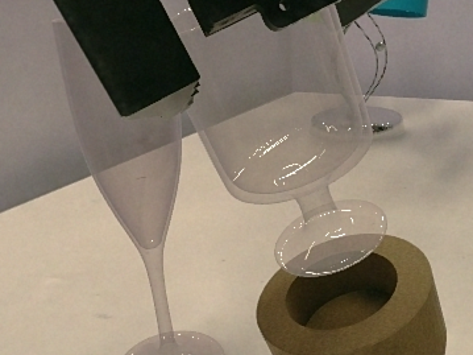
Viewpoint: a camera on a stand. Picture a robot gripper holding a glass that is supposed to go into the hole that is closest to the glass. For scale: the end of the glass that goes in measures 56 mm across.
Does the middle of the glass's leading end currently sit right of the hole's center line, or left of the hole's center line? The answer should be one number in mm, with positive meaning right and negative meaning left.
+4.1
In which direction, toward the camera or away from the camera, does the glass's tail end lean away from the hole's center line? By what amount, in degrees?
0 degrees
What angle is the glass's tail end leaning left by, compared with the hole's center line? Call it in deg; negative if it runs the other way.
+1
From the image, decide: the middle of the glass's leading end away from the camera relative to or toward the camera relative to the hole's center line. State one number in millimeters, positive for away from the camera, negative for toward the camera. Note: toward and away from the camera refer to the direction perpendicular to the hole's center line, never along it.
+6.6
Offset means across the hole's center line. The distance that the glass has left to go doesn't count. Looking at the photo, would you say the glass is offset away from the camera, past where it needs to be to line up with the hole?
Yes
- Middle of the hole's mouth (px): (339, 287)
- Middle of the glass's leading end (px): (330, 239)
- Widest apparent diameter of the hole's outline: 117 px
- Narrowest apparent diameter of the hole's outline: 72 px
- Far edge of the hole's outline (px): (328, 256)
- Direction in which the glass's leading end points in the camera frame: [0.36, 0.77, 0.53]
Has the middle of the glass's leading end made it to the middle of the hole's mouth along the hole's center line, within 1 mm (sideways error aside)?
No
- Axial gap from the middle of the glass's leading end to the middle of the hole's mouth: 23.8 mm
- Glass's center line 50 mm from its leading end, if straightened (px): (296, 147)
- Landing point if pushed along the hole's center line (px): (344, 277)
